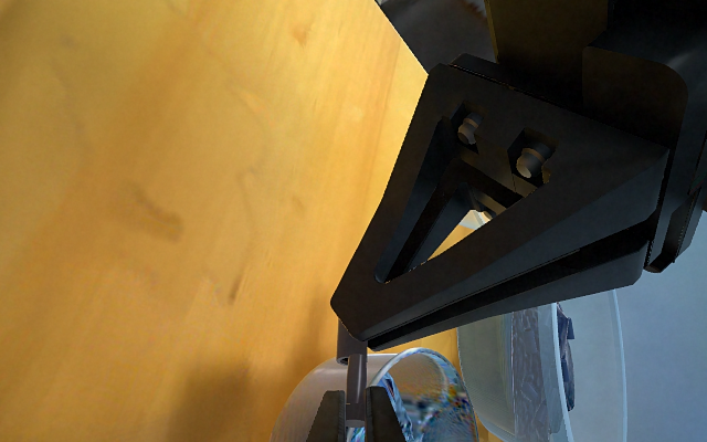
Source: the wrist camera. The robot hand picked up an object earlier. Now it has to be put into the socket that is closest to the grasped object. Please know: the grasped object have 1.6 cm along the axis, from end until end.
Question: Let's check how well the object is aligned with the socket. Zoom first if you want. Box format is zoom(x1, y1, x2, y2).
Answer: zoom(320, 322, 440, 442)
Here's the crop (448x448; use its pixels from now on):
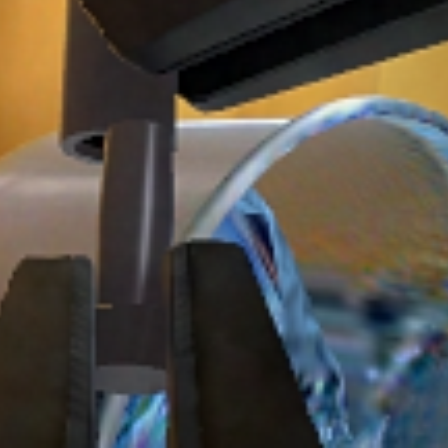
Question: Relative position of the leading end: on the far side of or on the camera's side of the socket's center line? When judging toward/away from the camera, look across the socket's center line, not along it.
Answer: camera's side
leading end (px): [139, 133]
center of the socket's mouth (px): [118, 147]
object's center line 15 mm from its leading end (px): [130, 363]
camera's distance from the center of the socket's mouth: 11.6 cm
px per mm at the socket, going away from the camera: 4.5
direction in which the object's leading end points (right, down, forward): [0.05, -0.74, 0.67]
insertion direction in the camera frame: [0.05, -0.79, 0.61]
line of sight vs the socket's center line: 72°
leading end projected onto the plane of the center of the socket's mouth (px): [140, 120]
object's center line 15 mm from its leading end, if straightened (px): [130, 368]
